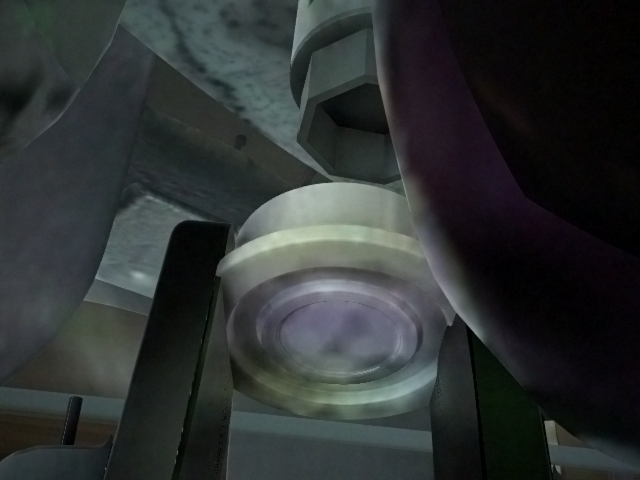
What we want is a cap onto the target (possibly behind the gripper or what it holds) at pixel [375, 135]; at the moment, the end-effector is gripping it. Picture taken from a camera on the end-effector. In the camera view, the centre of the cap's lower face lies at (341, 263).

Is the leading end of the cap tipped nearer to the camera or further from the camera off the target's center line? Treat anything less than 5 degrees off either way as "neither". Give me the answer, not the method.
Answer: further
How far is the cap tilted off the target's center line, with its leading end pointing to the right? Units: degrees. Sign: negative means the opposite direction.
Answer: -1
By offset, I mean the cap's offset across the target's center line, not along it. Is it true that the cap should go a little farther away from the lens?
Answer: No
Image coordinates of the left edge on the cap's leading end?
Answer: (233, 260)
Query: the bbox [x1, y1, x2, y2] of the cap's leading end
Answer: [234, 179, 451, 330]
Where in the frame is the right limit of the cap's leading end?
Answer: (451, 267)
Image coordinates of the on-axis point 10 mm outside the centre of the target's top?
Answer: (374, 190)
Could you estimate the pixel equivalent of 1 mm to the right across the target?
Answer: 6.9
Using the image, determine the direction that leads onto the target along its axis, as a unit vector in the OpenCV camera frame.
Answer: [0.06, -0.84, 0.54]
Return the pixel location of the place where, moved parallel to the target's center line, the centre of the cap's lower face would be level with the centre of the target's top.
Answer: (348, 142)
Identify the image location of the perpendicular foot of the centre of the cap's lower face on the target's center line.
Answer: (373, 258)
